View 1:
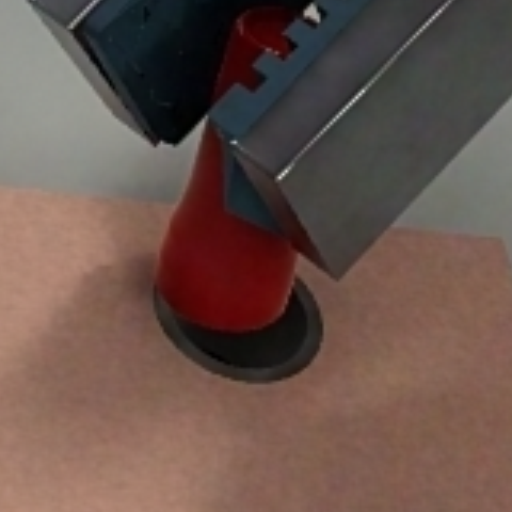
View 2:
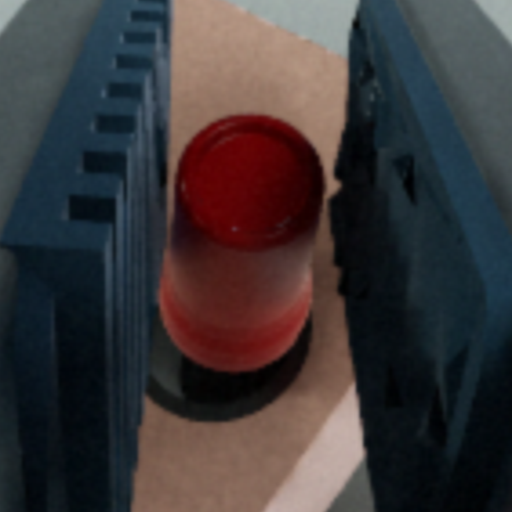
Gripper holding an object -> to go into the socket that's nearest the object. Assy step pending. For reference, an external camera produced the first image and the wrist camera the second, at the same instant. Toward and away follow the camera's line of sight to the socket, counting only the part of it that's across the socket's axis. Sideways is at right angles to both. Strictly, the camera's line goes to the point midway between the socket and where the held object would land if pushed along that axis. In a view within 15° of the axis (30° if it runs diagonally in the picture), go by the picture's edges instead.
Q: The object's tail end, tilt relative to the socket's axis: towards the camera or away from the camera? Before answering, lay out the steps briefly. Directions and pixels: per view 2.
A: Leading end at (233, 302)
30 mm back along its center line: (249, 189)
If it were straight, that would be at (157, 170)
The difference has a component of 59.6 px towards the camera
At about 12.71 px/mm, that's 59.6 / 12.71 = 4.7 mm
Its tail end leans asin(4.7 / 30) = 9° that way, so its leading end points away from the camera
Final answer: Towards

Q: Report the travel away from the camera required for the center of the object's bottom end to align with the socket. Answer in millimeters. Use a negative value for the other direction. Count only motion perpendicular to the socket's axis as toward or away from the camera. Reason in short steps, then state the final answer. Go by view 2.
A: View 2: leading end at (233, 302), socket at (215, 329)
View 1: leading end at (221, 288), socket at (240, 310)
Let g be the gap along the axis, d the offset away from view 2's camera, and s the offset to the right in view 2
s ≈ 2.9 mm
In view 2 it looks 1.2 mm out along the axis: 0.34 g + 0.94 d - 0.04 s = 1.2
In view 1 it looks 1.2 mm out along the axis: 0.67 g - 0.74 d - 0.09 s = 1.2
Solving: g = 2.7 mm, d = 0.4 mm
Final answer: -0.4
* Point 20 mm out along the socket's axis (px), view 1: (303, 193)
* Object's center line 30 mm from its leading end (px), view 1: (282, 53)
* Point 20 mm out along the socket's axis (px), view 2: (167, 260)
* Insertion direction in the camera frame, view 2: [0.18, 0.56, 0.81]
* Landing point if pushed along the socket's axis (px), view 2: (238, 310)
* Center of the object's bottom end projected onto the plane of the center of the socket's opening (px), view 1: (213, 303)
